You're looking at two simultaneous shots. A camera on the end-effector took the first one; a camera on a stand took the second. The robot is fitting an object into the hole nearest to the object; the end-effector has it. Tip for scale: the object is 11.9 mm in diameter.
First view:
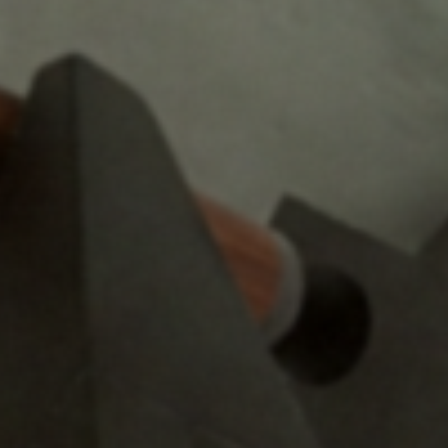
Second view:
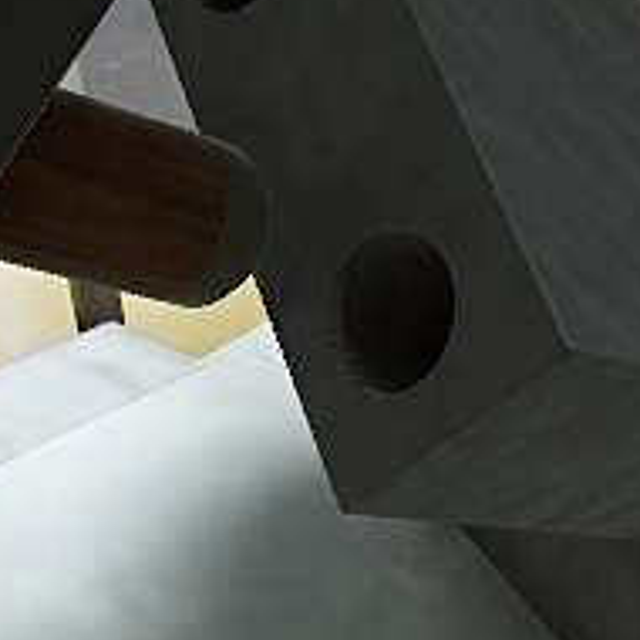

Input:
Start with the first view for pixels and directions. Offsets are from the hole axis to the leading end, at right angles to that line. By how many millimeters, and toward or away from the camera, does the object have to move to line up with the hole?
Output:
4.2 mm away from the camera.
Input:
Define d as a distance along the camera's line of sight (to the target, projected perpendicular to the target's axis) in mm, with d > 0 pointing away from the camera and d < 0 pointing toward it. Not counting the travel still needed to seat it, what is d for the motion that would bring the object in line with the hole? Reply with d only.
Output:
4.2
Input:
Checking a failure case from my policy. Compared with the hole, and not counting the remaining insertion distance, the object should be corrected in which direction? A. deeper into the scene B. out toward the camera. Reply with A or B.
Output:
A
